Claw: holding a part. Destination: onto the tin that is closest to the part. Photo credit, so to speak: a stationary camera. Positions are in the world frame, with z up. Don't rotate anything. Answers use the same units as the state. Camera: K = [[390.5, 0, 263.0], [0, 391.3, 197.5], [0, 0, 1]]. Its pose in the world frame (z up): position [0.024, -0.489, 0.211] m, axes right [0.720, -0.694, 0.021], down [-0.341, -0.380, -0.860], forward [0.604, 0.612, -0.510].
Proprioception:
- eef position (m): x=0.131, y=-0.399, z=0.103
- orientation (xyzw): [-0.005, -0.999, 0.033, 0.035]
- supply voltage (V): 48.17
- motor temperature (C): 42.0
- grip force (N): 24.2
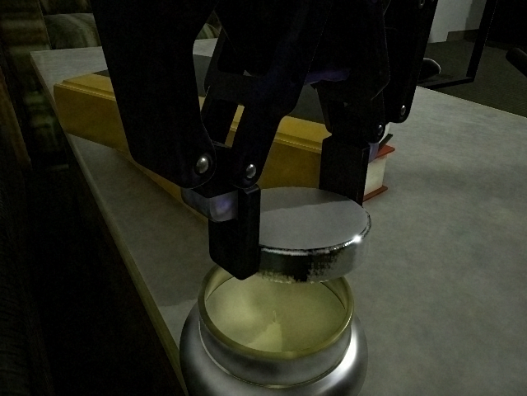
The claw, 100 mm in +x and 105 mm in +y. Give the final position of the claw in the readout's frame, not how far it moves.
x=0.231, y=-0.294, z=0.103
